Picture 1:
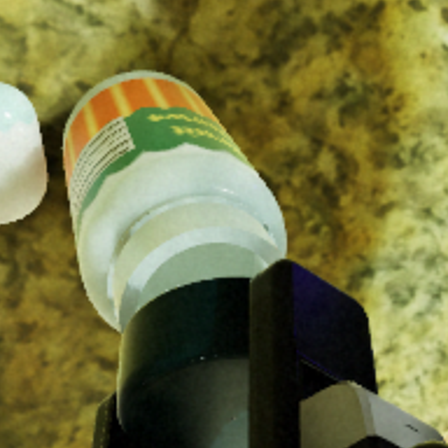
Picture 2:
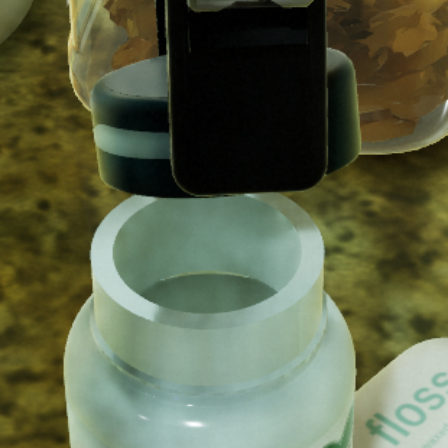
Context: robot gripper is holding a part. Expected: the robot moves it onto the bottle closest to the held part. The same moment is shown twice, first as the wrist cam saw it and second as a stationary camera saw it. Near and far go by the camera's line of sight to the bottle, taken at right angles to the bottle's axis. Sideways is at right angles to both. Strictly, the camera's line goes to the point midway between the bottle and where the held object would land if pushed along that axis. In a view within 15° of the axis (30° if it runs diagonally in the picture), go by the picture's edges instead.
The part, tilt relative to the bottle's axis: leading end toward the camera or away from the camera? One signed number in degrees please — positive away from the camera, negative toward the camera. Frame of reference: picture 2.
-23

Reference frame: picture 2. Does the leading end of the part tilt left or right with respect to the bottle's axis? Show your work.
Leading end at (229, 160)
10 mm back along its center line: (223, 97)
If it were straight, that would be at (229, 108)
The difference has a component of 6.5 px left
At about 6.6 px/mm, that's 6.5 / 6.6 = 1.0 mm
Its back end leans asin(1.0 / 10) = 6° that way, so its leading end points right
Answer: Right

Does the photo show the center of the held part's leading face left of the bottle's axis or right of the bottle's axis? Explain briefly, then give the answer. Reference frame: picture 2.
Leading end at (229, 160), bottle at (206, 248)
Gap along the axis ≈ 20.5 mm
Pushed straight on, it lands at (230, 260)
Its miss has a component of 23.0 px right
Scale that way ≈ 6.14 px/mm
Offset = 23.0 / 6.14 = 3.7 mm
Answer: Right

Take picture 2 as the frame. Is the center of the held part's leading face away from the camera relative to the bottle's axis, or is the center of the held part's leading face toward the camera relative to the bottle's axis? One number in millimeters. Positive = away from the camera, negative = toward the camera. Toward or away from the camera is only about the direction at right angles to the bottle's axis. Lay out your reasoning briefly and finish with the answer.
Picture 2: leading end at (229, 160), bottle at (206, 248)
Picture 1: leading end at (230, 345), bottle at (209, 308)
Let g be the gap along the axis, d the offset away from picture 2's camera, and s the offset to the right in picture 2
s ≈ 3.7 mm
In picture 2 it looks 13.5 mm out along the axis: 0.75 g + 0.66 d - 0.01 s = 13.5
In picture 1 it looks 0.8 mm across the axis (right is positive): -0.88 d - 0.47 s = 0.8
Solving: g = 20.6 mm, d = -2.9 mm
Answer: -2.9
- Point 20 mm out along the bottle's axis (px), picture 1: (233, 364)
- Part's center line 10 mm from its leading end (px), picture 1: (232, 394)
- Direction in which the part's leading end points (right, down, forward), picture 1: [-0.04, -0.64, 0.77]
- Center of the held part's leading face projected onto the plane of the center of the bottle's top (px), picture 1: (205, 289)
